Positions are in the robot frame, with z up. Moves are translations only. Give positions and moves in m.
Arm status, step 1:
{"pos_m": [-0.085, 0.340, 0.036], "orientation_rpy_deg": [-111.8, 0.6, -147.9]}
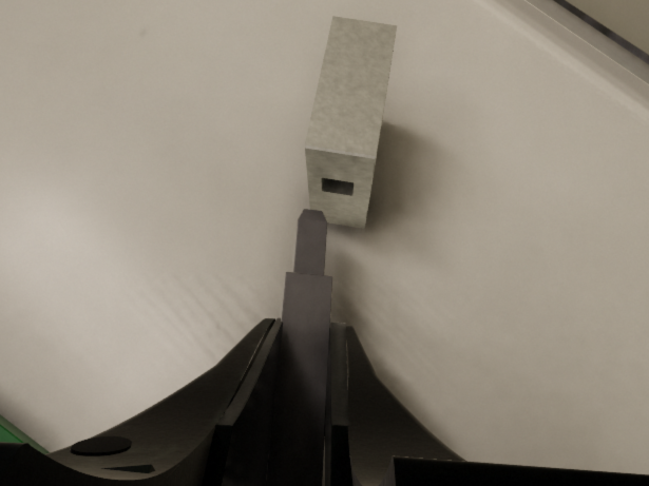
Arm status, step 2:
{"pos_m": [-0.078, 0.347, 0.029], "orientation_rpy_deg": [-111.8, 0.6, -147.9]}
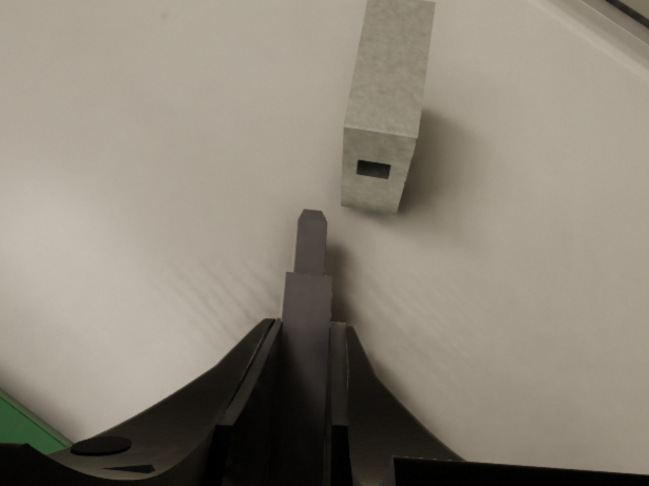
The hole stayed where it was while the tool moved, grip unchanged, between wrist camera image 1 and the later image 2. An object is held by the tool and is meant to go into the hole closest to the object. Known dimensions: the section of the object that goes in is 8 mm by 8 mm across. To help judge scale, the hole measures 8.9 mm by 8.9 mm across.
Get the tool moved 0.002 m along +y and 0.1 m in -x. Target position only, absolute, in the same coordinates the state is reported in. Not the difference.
[-0.178, 0.349, 0.029]
